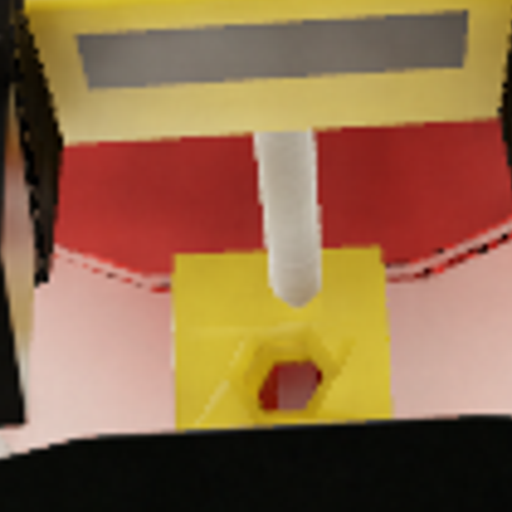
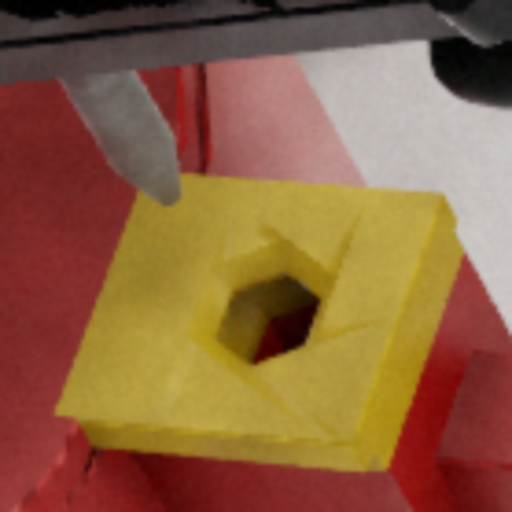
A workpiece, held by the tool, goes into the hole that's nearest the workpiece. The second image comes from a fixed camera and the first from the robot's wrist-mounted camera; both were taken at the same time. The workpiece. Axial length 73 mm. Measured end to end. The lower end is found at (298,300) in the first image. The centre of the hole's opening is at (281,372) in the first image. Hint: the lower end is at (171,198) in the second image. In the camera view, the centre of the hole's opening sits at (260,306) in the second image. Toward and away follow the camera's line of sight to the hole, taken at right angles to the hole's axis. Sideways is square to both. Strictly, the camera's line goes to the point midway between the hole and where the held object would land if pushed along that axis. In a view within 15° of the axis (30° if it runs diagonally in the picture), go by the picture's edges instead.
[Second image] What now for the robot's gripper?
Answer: Shift the workpiece 1 mm right and 3 mm toward the camera. Then slide it straight in.
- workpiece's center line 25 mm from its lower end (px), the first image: (288,188)
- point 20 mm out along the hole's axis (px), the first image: (275,293)
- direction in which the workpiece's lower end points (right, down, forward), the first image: [0.05, 0.37, 0.93]
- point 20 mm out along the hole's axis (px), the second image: (145,112)
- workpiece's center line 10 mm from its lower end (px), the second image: (112,101)
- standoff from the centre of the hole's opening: 9 mm
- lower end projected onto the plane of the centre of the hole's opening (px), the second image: (219,279)
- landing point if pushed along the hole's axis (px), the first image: (300,333)
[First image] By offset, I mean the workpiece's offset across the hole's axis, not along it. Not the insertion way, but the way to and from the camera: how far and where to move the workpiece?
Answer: 3 mm closer to the camera
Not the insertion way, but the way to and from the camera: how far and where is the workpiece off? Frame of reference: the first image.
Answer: 3 mm too far from the camera
